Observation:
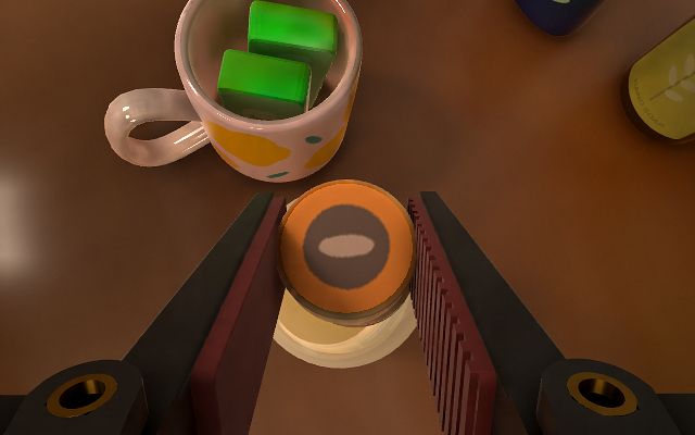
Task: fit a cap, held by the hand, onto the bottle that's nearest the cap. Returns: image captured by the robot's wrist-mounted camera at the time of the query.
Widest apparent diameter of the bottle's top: 123 px
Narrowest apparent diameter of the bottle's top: 118 px
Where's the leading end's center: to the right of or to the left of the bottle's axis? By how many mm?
4 mm left
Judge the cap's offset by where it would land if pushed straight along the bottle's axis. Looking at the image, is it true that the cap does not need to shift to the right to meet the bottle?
No
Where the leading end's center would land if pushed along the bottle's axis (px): (342, 262)
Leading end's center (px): (347, 257)
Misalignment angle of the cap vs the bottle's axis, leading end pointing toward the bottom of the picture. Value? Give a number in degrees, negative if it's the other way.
5.0
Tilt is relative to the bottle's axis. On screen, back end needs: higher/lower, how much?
Lower, 5.0°
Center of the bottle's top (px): (357, 262)
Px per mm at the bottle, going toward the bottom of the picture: 3.7
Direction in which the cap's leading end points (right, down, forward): [0.01, 0.27, 0.96]
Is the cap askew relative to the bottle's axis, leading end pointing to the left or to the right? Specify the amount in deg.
6.4 degrees right
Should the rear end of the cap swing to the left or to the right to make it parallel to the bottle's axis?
Right
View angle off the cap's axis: 10.9 degrees
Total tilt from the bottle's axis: 8.1 degrees
